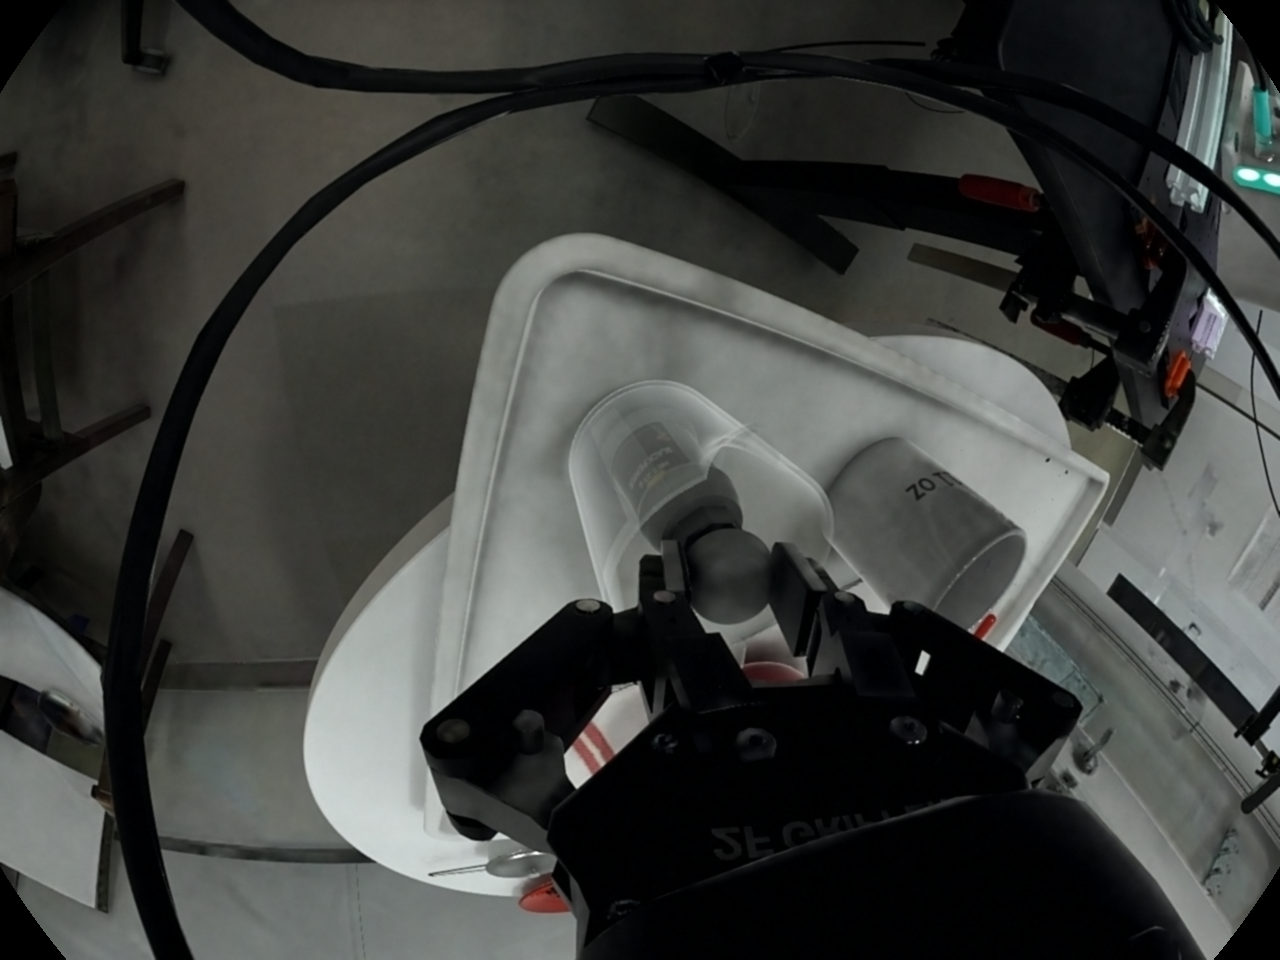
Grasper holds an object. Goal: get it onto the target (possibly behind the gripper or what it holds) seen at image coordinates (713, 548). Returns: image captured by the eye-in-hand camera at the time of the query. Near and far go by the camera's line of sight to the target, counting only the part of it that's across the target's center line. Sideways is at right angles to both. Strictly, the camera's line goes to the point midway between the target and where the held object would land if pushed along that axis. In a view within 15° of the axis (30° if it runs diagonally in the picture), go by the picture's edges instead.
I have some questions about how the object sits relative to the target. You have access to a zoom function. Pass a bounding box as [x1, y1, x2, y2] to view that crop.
[630, 460, 790, 620]
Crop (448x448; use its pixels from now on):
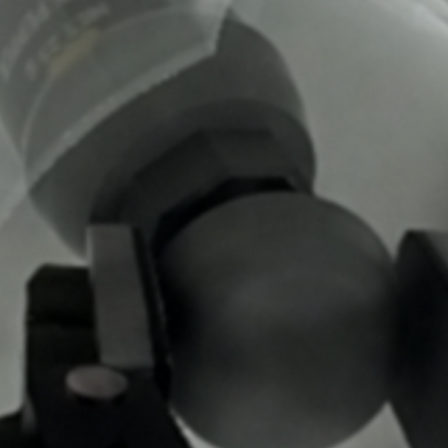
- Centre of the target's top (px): (233, 246)
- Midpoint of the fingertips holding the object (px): (264, 307)
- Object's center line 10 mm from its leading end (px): (285, 354)
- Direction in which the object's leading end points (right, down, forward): [0.00, -0.27, 0.96]
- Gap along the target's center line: 10.5 mm
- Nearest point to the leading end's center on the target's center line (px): (271, 302)
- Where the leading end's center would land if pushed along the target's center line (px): (234, 260)
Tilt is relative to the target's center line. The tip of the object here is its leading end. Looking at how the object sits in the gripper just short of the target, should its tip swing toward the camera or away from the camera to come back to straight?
Its tip should swing 24° toward the camera.
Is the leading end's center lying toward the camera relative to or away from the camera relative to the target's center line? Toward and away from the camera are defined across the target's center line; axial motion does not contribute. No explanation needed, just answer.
Away
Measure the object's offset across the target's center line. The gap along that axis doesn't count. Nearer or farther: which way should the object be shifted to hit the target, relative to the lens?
Nearer
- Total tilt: 25°
